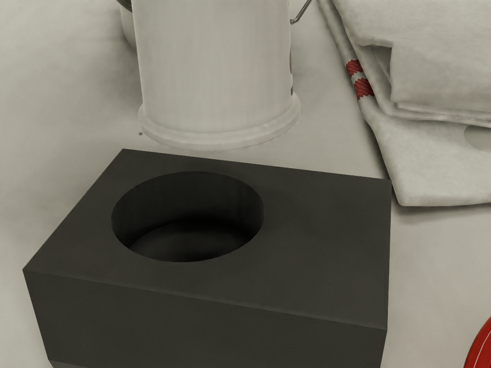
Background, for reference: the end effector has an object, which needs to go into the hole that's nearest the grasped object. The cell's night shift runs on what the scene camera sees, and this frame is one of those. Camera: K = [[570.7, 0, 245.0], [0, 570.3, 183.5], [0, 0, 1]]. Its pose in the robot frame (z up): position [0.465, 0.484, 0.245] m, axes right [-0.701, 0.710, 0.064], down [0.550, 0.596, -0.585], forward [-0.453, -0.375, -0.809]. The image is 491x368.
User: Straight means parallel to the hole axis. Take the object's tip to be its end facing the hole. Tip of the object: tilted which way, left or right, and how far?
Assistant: 3° to the right
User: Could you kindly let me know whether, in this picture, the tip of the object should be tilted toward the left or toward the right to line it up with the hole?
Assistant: The tip should be tilted toward the left.
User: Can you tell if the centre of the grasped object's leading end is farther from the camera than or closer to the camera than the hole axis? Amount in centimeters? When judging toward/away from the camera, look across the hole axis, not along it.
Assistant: 0.2 cm farther
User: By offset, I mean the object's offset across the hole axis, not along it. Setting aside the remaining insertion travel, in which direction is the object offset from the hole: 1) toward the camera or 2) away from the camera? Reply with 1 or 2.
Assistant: 2
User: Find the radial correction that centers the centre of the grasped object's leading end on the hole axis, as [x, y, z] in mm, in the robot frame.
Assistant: [9.4, -5.5, 0.4]
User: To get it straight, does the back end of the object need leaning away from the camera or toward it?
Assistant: Toward the camera
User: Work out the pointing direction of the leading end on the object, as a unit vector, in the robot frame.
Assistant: [0.19, 0.34, -0.92]
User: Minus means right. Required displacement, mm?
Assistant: 11 mm
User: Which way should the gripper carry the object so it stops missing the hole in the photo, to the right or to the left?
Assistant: It should carry it to the left.
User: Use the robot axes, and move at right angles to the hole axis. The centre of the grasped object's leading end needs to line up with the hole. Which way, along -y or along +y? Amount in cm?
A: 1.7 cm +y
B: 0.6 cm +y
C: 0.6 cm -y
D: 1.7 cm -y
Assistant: C
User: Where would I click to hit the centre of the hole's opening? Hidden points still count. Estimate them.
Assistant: (188, 211)
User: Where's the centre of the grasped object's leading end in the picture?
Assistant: (219, 113)
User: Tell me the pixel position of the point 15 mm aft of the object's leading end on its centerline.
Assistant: (215, 63)
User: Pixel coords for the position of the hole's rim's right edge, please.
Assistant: (264, 207)
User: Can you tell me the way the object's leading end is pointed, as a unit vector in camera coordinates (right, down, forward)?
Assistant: [0.05, 0.85, 0.53]
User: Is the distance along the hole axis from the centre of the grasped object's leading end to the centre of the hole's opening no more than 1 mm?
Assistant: No
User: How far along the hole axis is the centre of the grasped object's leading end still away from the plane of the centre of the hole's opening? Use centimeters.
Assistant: 3.2 cm
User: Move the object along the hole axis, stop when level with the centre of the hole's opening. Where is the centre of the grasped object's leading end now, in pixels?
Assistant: (222, 206)
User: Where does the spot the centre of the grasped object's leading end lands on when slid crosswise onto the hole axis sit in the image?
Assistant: (182, 118)
